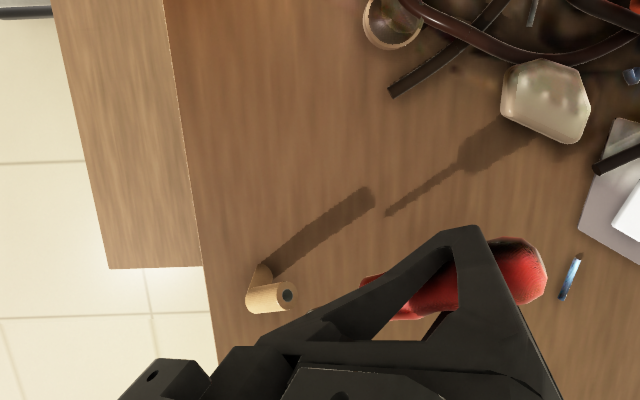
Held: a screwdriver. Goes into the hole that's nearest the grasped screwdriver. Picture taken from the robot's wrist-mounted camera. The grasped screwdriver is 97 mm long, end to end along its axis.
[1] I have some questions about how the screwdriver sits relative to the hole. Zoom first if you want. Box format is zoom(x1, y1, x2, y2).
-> zoom(250, 270, 350, 370)
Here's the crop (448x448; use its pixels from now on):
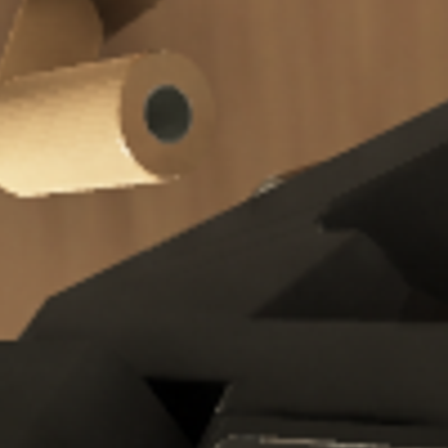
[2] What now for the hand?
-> Tilt the screwdriver's rear end 5.1 degrees down in the image and 6.9 degrees toward the camera, pivoting on its leading end. Move the screwdriver 9.6 mm up in the image and 9.0 mm toward the camera. Then guide it straight in.
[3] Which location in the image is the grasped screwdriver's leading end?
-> x=251, y=204
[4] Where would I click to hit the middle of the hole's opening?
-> x=168, y=114
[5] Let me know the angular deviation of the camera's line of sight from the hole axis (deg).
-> 39.4
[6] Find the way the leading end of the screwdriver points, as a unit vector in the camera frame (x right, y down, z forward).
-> [-0.76, 0.34, 0.56]
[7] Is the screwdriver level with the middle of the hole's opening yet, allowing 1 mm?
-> Yes
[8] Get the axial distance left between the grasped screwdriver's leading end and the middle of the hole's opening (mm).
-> 0.8
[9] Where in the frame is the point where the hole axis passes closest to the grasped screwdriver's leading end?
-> x=173, y=113
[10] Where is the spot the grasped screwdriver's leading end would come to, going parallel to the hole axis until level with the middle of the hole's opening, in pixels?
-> x=245, y=205
